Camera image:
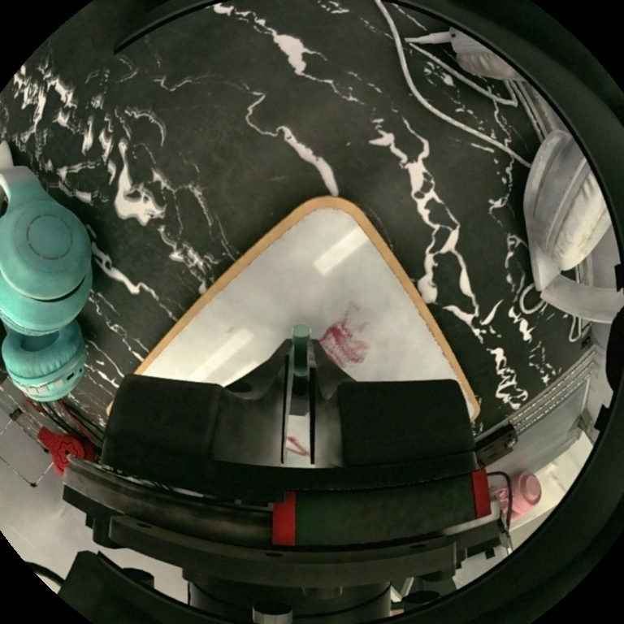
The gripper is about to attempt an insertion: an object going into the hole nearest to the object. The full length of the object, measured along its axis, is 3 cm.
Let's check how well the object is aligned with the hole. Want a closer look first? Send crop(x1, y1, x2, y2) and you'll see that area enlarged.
crop(240, 310, 360, 430)
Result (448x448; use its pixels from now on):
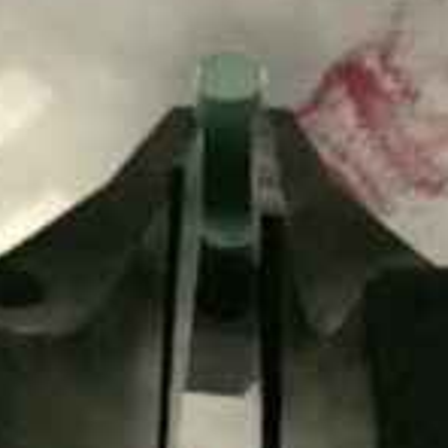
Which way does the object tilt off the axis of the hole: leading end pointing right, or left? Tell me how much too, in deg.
5 degrees right
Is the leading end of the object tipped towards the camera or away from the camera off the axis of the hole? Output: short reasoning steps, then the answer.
If it were straight, the object would be seen about 33° from end-on
It's seen about 46° from end-on
Its tail end leans 46 - 33 = 13° away from the camera, so its leading end points towards the camera
Answer: towards
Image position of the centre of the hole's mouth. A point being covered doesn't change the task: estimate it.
(224, 284)
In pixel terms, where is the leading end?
(230, 222)
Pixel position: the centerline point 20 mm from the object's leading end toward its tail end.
(230, 126)
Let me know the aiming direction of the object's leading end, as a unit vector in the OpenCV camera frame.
[-0.02, 0.85, 0.52]
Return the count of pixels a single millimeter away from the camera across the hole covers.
4.8
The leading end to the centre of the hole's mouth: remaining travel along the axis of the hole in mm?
20.9 mm
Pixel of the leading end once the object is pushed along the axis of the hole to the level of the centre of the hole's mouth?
(222, 284)
